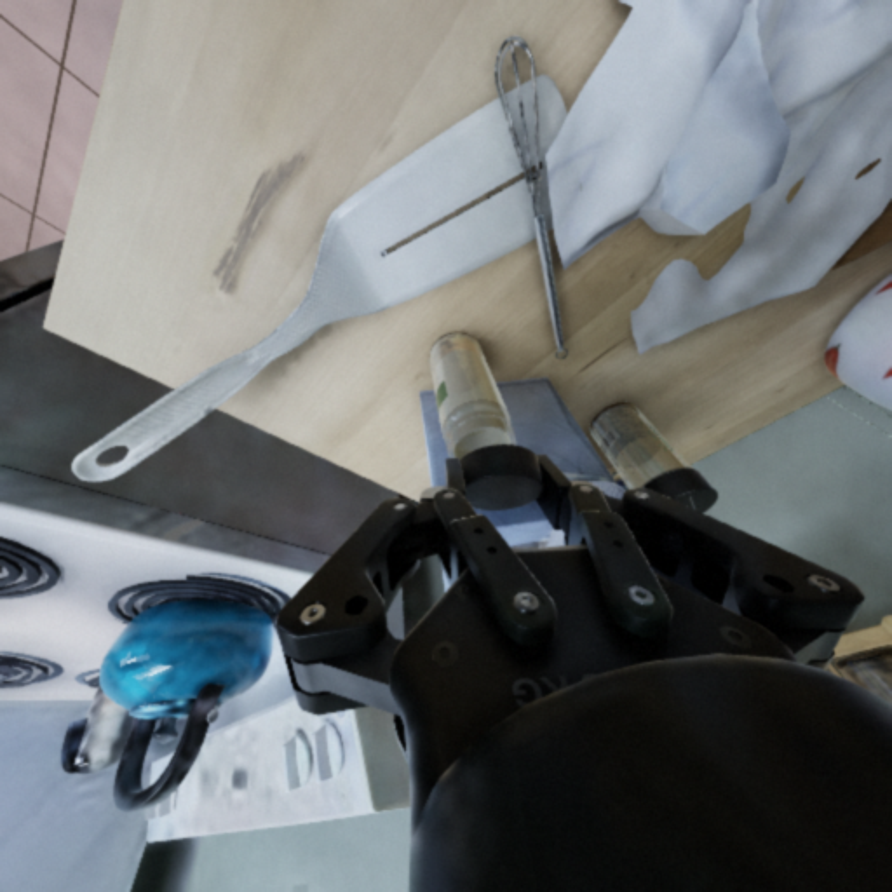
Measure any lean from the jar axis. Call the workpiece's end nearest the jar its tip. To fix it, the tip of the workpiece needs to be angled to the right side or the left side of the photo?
It needs to be angled to the left side.

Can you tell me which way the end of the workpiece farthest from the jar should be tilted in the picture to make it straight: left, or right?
Right

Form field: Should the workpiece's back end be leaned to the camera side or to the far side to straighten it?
The back end should be leaned 9° to the camera side.

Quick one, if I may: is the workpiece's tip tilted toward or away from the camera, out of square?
Toward

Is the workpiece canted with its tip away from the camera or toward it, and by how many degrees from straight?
Tip toward the camera, 9°

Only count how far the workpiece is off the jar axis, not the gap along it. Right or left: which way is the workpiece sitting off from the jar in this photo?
right
